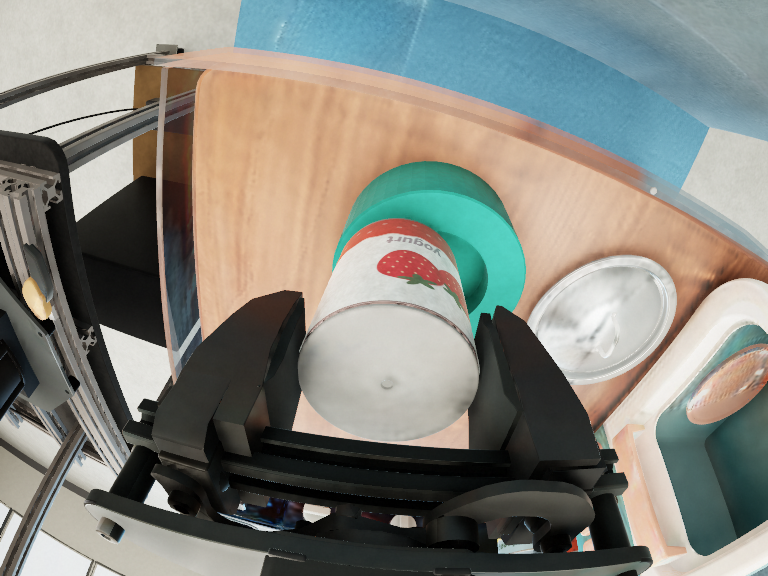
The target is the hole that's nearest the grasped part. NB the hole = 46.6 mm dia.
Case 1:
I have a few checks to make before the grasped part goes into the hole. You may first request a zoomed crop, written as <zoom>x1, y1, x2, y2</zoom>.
<zoom>230, 166, 640, 576</zoom>
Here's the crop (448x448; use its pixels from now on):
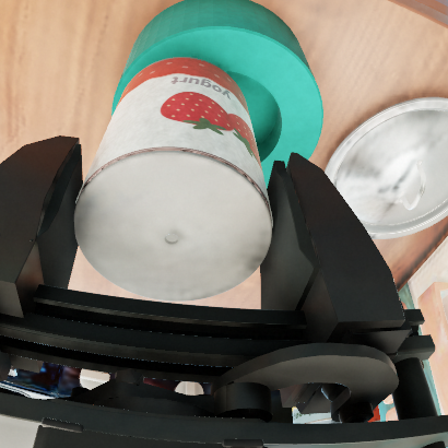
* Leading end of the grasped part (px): [183, 117]
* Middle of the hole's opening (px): [217, 128]
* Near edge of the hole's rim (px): [221, 70]
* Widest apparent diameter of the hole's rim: 128 px
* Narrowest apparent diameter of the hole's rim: 106 px
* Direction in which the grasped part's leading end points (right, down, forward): [0.07, -0.47, 0.88]
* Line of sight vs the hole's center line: 35.2 deg
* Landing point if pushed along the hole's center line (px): [184, 108]

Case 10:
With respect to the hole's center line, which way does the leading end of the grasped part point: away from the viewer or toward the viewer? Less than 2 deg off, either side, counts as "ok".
Away

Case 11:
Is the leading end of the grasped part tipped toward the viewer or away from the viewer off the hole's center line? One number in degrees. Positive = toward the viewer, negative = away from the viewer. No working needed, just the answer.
-7.7

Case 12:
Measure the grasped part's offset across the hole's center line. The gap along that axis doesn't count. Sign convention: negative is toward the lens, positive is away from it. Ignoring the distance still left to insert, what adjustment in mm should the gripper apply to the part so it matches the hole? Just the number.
7.8

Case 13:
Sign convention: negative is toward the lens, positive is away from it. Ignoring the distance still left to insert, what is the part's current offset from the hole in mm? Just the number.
-7.8
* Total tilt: 7.7 deg
